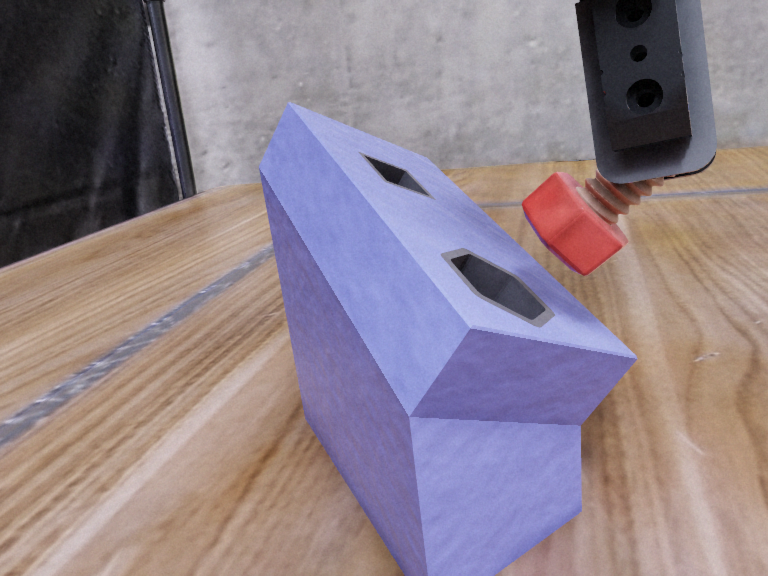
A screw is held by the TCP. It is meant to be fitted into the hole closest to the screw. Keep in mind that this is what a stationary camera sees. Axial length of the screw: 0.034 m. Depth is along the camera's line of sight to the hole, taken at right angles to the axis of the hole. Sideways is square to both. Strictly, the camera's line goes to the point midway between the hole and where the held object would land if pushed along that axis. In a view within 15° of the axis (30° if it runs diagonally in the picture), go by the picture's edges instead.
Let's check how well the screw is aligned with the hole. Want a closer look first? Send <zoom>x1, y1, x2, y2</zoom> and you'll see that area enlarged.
<zoom>370, 110, 630, 370</zoom>
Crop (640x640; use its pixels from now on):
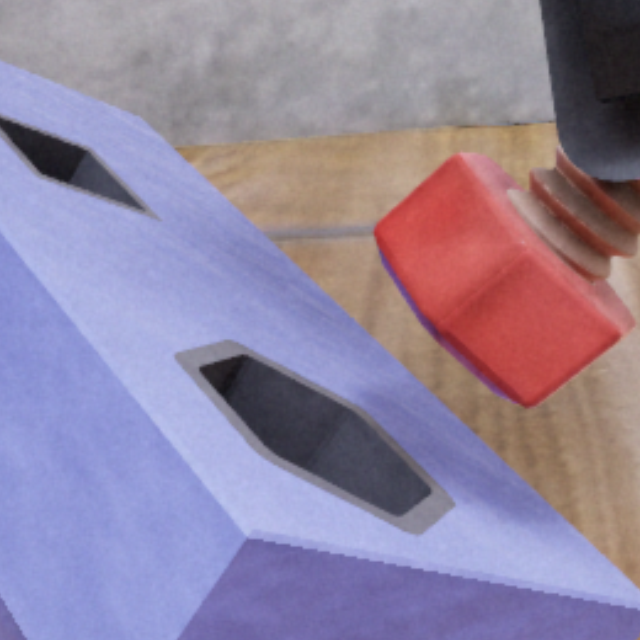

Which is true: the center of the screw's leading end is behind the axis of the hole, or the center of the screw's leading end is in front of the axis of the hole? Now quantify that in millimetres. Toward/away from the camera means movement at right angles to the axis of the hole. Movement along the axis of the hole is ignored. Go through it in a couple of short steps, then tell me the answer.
Leading end at (451, 323), hole at (317, 430)
Gap along the axis ≈ 14.1 mm
Pushed straight in, it lands at (368, 439)
Its miss has a component of 21.6 px away from the viewer
Scale that way ≈ 2.9 px/mm
Offset = 21.6 / 2.9 = 7.4 mm
Answer: behind, 7.4 mm

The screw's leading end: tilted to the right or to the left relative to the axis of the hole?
left

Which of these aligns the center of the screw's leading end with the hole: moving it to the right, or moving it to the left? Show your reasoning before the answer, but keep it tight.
Leading end at (451, 323), hole at (317, 430)
Gap along the axis ≈ 14.1 mm
Pushed straight in, it lands at (368, 439)
Its miss has a component of 47.5 px to the right
Scale that way ≈ 10.34 px/mm
Offset = 47.5 / 10.34 = 4.6 mm
Answer: left

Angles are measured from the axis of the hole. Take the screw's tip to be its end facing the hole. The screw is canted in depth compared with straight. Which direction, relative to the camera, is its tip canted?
Away from the camera

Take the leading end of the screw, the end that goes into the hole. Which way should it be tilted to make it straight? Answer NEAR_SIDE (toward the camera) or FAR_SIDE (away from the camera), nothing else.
NEAR_SIDE
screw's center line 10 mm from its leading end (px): (533, 253)
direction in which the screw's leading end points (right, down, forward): [-0.65, 0.62, 0.45]
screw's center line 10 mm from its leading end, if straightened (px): (513, 235)
